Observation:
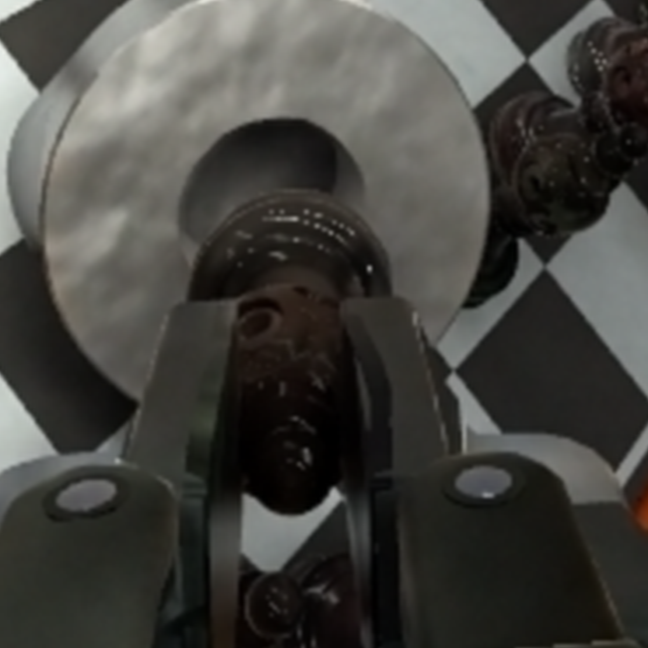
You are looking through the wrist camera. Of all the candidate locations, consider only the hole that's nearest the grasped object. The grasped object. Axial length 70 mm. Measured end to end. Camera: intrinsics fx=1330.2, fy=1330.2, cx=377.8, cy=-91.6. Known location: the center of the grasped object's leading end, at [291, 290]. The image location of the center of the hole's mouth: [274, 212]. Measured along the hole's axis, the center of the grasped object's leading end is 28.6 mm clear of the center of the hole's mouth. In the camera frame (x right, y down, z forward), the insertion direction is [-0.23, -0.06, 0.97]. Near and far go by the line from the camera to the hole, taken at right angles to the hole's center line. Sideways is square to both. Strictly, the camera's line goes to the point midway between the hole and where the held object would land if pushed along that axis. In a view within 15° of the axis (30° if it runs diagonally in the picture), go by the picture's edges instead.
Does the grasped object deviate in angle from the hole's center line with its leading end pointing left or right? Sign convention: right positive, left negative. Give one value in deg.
6
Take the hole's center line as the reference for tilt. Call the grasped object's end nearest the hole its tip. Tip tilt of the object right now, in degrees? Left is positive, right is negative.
-6°
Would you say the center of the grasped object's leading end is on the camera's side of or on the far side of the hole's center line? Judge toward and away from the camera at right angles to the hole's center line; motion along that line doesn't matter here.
far side
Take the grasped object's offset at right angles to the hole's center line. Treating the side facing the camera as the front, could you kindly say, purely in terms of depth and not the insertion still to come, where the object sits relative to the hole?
Behind it
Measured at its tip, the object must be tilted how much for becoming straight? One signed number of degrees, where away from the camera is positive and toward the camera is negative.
-9°
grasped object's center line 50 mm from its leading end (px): [293, 411]
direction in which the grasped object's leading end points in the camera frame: [-0.07, 0.04, 1.00]
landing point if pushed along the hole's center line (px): [261, 230]
